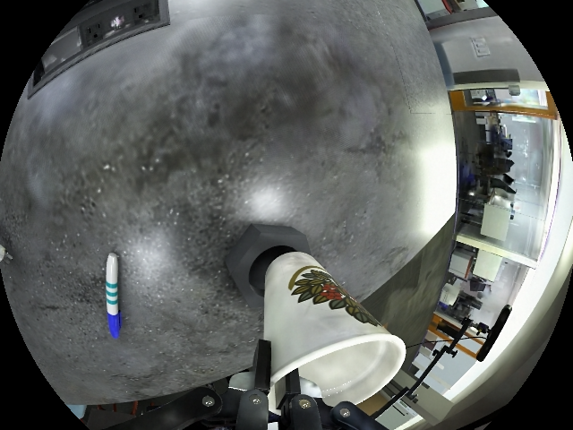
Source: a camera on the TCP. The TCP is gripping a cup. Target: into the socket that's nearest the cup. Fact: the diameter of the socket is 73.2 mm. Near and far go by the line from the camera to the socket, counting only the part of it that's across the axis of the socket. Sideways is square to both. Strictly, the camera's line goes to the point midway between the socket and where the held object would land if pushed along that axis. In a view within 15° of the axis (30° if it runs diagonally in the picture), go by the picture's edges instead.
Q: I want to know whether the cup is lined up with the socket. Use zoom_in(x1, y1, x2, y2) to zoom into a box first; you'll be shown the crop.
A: zoom_in(170, 140, 460, 430)
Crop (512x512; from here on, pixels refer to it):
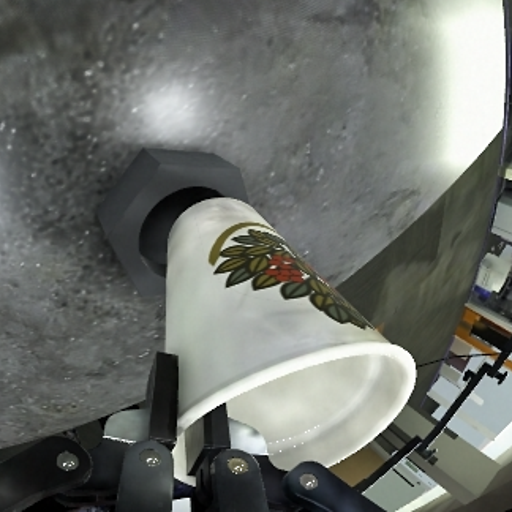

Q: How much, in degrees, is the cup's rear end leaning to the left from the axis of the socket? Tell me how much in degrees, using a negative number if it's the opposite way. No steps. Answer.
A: 12

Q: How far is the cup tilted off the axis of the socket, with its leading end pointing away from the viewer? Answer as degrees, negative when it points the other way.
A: 12
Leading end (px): [217, 241]
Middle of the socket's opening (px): [189, 235]
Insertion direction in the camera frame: [-0.44, -0.22, 0.87]
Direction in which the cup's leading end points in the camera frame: [-0.16, -0.20, 0.97]
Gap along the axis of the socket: 19.1 mm
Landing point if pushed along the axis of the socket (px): [204, 229]
